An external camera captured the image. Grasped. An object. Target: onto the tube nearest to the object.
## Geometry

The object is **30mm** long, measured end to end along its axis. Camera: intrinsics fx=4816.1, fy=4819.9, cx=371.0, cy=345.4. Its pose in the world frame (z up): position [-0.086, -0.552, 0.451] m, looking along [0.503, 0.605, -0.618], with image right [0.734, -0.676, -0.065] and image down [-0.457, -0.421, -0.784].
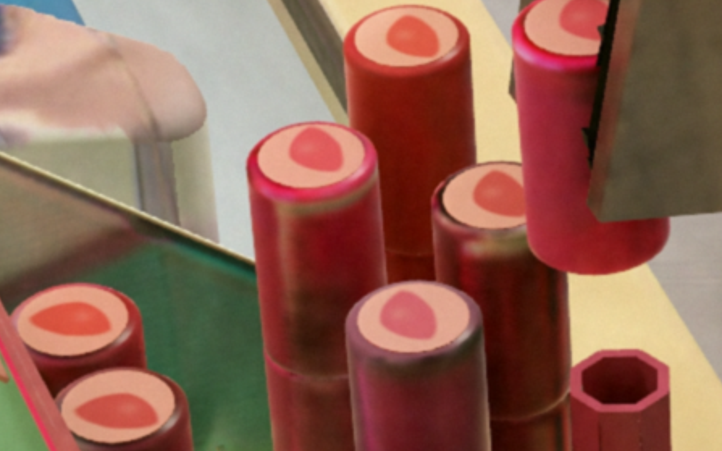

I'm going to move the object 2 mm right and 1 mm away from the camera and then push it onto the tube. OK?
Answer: Yes. It's already straight, so go ahead.

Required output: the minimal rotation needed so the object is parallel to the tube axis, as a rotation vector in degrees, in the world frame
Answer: [2, 0, 0]

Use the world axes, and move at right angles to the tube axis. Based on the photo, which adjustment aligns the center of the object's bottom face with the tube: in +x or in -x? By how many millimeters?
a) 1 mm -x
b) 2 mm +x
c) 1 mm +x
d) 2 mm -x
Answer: b

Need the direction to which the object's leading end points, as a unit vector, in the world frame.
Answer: [0.00, -0.03, -1.00]

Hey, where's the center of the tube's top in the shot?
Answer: [619, 379]

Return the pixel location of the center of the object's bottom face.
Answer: [598, 235]

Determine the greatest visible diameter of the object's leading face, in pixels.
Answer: 143 px

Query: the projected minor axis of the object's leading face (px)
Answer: 83 px

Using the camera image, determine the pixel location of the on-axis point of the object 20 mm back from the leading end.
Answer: [589, 95]

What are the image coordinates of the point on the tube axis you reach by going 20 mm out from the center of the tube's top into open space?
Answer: [613, 248]

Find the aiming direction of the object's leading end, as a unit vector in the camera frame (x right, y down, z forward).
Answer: [0.08, 0.80, 0.60]

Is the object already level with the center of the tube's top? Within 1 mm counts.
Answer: no

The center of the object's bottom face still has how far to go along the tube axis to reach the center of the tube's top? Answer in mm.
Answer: 23 mm

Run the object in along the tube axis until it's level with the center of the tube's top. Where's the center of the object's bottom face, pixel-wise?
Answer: [605, 386]

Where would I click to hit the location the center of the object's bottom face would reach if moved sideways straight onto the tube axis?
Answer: [612, 229]
